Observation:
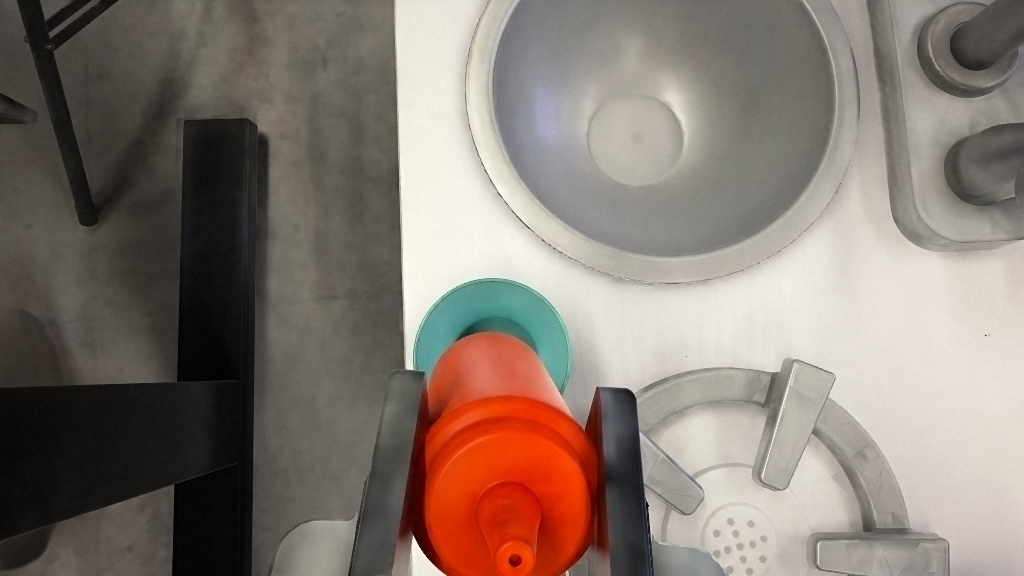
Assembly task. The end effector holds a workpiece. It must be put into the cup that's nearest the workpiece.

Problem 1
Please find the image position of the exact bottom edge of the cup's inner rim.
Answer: (492, 434)
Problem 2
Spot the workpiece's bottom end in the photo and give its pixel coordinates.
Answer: (489, 390)
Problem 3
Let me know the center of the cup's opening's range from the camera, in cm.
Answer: 22.0 cm
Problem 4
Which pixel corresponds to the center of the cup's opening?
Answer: (492, 356)
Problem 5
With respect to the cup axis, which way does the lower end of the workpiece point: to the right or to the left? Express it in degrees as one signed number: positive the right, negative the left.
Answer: -3
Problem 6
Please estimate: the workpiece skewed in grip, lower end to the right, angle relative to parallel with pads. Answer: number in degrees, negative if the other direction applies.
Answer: -3
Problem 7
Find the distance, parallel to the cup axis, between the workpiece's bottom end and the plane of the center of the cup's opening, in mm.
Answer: Hard to tell when looking along the axis: probably 0 to 13 mm. A side view would settle it.
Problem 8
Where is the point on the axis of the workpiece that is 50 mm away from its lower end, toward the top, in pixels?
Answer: (497, 438)
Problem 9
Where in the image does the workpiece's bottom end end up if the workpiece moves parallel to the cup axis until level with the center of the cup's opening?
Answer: (489, 390)
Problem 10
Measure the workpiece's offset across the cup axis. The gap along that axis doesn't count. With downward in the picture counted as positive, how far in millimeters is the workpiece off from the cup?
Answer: +10.1 mm
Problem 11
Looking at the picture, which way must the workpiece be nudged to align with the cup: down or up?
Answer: Up
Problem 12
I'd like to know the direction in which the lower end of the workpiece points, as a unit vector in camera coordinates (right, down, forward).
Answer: [-0.07, -0.07, 1.00]
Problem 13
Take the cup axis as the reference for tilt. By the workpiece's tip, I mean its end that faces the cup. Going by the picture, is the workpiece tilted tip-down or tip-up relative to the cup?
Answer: tip-up
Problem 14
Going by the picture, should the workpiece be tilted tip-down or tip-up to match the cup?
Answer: tip-down
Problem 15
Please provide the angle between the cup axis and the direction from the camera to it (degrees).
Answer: 2°
